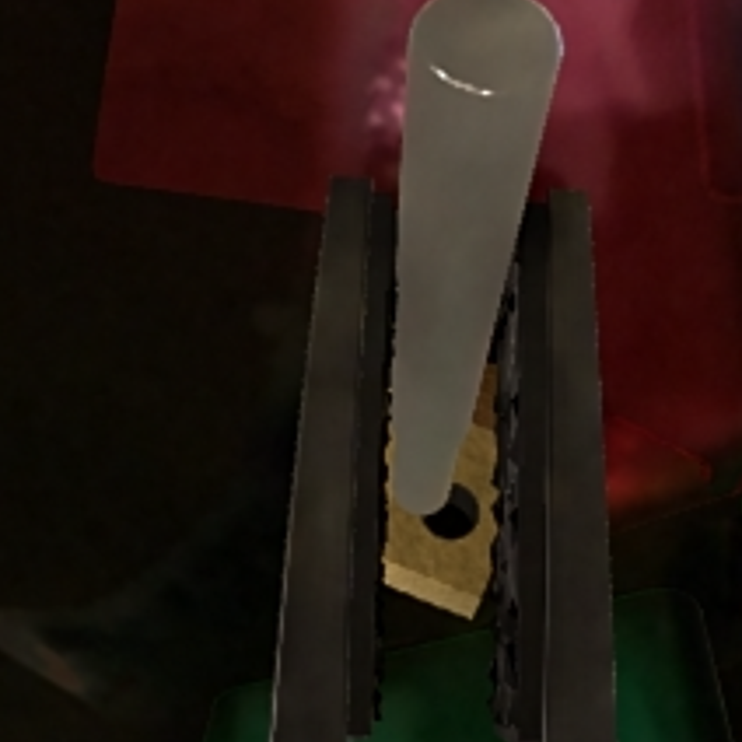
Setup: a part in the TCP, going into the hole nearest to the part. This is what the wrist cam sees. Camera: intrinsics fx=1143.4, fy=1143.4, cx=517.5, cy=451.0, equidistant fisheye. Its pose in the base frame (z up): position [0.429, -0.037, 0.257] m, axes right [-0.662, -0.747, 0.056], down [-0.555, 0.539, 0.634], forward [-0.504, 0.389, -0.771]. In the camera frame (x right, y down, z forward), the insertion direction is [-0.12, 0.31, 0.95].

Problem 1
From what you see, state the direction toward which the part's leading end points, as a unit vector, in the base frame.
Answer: [-0.57, 0.62, -0.55]
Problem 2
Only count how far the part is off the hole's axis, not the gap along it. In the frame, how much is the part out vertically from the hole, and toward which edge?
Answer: 2 mm, toward the bottom edge
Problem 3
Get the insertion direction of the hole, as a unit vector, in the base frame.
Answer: [-0.57, 0.62, -0.54]
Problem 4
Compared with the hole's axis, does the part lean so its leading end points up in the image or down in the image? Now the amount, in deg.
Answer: 0°
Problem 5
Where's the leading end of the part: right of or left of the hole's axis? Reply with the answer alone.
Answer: left
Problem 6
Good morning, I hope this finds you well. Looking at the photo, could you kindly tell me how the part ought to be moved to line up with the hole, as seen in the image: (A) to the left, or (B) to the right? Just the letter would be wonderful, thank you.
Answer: B
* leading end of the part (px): (420, 489)
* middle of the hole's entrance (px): (450, 511)
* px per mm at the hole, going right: 5.2
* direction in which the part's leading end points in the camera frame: [-0.12, 0.30, 0.95]
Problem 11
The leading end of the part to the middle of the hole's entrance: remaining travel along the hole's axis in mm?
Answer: Hard to tell at this size: probably 19 to 42 mm. A closer look would help.
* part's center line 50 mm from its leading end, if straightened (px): (434, 385)
